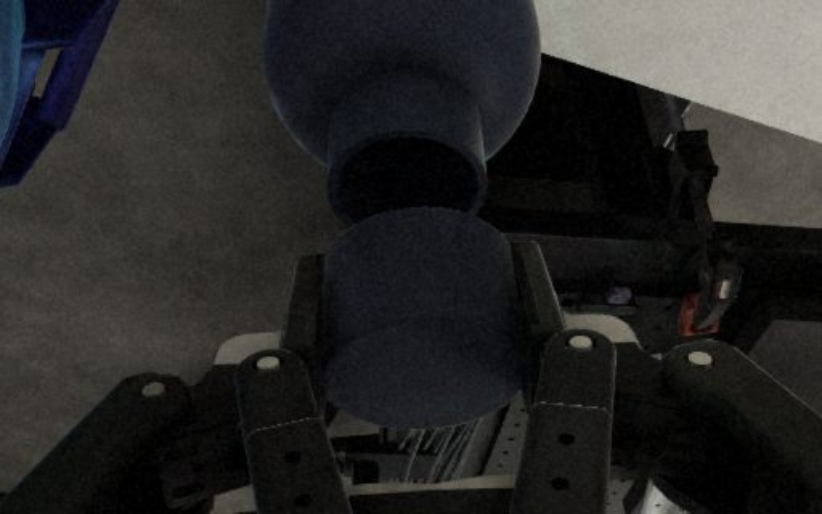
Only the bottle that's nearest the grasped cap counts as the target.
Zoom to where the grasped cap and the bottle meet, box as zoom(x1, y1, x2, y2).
zoom(240, 94, 660, 514)
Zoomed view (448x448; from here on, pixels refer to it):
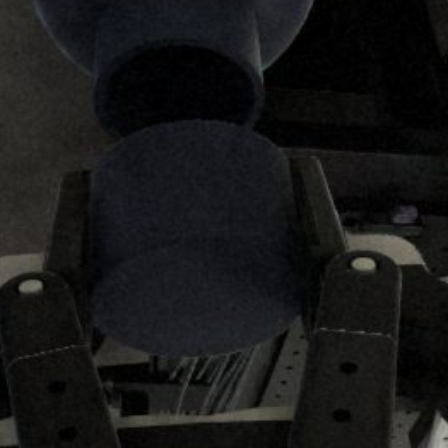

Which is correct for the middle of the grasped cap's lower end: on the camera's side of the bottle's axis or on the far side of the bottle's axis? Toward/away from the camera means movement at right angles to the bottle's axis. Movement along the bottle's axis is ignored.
far side

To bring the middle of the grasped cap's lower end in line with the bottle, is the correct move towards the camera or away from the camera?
towards

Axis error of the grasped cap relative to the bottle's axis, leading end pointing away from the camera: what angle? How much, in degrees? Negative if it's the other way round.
-1
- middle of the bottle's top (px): (179, 102)
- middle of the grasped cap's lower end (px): (190, 187)
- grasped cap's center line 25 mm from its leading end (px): (197, 290)
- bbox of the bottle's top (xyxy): [92, 37, 263, 158]
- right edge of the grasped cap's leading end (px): (293, 181)
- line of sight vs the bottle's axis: 46 degrees
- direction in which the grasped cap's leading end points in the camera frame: [-0.05, -0.77, 0.63]
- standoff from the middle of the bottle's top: 18 mm
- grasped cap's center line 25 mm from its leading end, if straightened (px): (195, 290)
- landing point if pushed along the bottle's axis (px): (187, 123)
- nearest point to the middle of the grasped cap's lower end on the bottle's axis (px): (181, 166)
